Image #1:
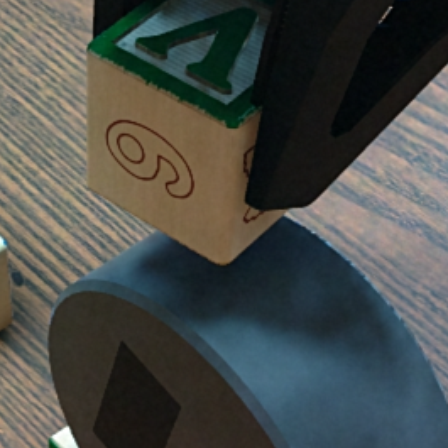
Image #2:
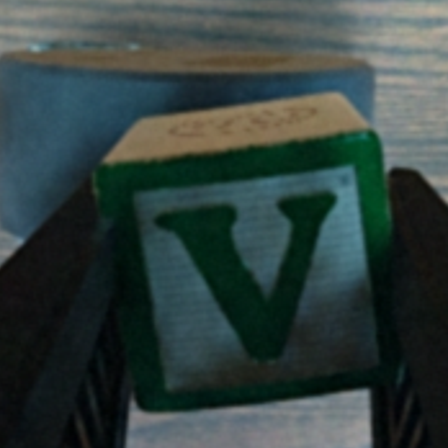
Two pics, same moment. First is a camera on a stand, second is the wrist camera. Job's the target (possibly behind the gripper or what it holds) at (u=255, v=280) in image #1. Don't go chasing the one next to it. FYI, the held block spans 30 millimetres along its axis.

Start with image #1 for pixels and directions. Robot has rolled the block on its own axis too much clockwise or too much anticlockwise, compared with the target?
anticlockwise

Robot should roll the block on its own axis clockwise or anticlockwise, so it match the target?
clockwise

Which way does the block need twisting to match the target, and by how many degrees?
Clockwise, 9°

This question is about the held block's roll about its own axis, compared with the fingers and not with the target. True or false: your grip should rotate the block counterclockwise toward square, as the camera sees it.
False

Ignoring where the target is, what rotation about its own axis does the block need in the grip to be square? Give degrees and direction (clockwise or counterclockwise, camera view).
8° clockwise

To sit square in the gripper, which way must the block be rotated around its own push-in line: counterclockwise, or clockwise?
It must be rotated clockwise, by 8 degrees.

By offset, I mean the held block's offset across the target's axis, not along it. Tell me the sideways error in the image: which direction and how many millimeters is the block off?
Left, 8.9 mm

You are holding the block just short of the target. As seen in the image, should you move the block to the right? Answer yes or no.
Yes

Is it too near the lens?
No

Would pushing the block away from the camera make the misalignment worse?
Yes

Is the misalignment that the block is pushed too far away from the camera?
Yes
